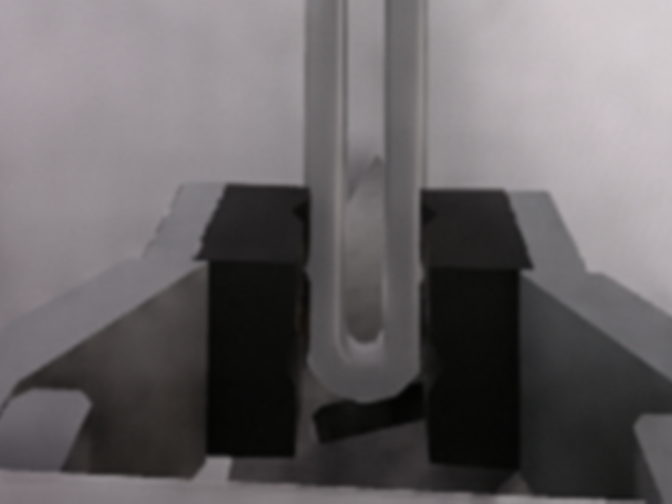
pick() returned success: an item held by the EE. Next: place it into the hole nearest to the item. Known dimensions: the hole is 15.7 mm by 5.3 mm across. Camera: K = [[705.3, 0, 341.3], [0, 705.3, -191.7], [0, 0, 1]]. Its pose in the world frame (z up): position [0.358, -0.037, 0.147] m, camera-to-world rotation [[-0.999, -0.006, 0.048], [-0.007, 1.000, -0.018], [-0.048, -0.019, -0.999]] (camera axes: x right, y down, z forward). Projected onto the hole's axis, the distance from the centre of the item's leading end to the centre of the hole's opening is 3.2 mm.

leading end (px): [364, 395]
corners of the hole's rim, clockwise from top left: [312, 407], [439, 377], [443, 414], [308, 447]
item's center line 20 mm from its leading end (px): [365, 215]
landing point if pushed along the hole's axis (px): [371, 423]

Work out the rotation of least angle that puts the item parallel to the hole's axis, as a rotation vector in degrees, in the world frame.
[-1, 0, 16]

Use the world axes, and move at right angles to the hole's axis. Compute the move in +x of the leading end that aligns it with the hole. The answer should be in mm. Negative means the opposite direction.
0

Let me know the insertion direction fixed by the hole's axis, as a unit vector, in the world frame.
[-0.28, 0.96, 0.00]

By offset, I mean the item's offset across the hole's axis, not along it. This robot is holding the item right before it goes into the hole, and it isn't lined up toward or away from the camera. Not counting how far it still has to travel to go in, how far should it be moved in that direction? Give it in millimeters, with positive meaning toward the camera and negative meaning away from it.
-1 mm

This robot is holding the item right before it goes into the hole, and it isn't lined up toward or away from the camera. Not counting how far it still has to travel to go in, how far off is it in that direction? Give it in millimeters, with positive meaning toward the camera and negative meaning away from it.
+1 mm

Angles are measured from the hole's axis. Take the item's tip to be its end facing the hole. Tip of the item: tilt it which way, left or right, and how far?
15.9° to the right

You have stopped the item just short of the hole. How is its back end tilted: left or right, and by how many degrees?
Right, 15.9°
